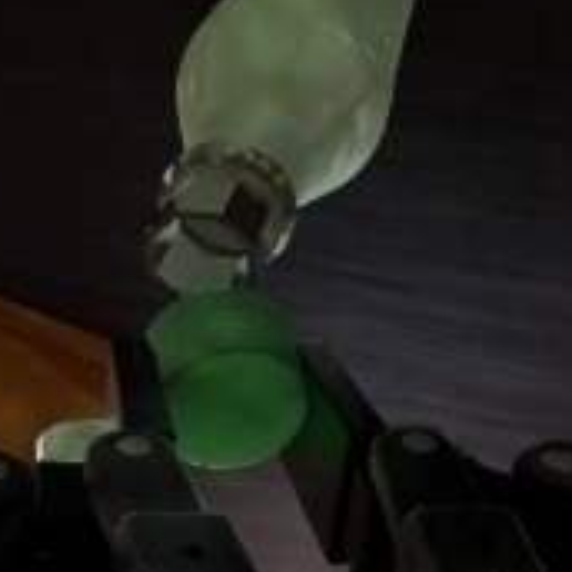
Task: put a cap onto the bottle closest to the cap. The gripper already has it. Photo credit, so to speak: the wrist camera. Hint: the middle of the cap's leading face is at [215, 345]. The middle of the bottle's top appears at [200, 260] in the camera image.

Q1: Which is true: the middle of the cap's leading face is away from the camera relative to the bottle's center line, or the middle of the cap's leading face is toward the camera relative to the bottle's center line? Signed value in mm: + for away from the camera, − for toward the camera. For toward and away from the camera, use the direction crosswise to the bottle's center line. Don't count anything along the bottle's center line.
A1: 11.0
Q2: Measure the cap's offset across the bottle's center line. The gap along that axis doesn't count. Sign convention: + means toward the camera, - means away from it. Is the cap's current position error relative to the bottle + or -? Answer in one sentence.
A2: The error is -.
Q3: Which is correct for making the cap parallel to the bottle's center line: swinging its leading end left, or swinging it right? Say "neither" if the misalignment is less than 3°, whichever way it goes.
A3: Right
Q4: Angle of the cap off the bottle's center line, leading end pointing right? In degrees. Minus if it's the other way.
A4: -21.8
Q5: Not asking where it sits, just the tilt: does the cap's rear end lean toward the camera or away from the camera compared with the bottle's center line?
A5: Toward
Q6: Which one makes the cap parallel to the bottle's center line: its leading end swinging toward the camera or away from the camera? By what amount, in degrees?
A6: Toward, 10.9°
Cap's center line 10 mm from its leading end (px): [224, 381]
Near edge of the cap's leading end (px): [239, 284]
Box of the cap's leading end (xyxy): [141, 282, 287, 403]
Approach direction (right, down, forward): [0.38, -0.54, 0.75]
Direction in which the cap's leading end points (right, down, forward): [-0.03, -0.53, 0.85]
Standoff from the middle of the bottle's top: 5.3 mm
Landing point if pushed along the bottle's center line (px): [223, 327]
